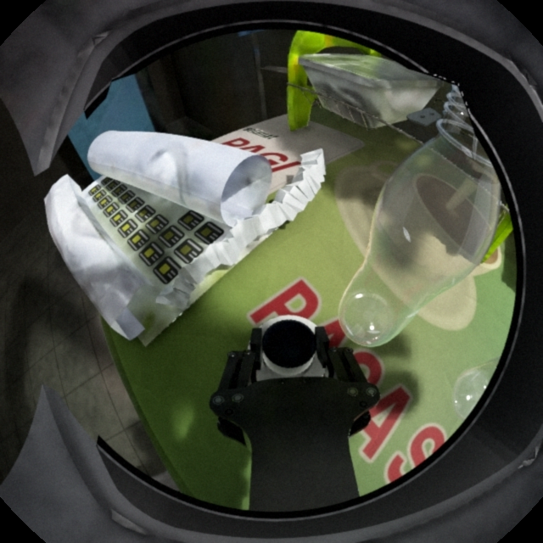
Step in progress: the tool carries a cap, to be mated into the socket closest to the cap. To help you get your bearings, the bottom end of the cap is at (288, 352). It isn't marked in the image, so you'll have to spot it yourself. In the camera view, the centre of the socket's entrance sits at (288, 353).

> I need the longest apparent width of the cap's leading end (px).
50
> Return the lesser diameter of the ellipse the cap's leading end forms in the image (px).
45
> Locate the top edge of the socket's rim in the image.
(287, 328)
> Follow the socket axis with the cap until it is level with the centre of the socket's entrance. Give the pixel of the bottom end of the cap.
(288, 354)
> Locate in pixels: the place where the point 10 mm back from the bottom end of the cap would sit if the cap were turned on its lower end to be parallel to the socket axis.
(288, 349)
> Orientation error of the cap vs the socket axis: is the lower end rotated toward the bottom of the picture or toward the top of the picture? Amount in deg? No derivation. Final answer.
11° down
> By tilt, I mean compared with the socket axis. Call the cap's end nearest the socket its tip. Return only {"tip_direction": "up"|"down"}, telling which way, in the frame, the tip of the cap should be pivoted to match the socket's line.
{"tip_direction": "up"}
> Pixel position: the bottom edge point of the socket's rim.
(288, 379)
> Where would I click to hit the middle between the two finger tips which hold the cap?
(288, 337)
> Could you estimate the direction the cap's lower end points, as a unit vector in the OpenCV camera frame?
[0.01, 0.68, 0.74]
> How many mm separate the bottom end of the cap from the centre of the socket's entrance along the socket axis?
Unclear from nearly end-on: roughly 0 to 16 mm. A look from the side would help.
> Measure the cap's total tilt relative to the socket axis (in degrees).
11
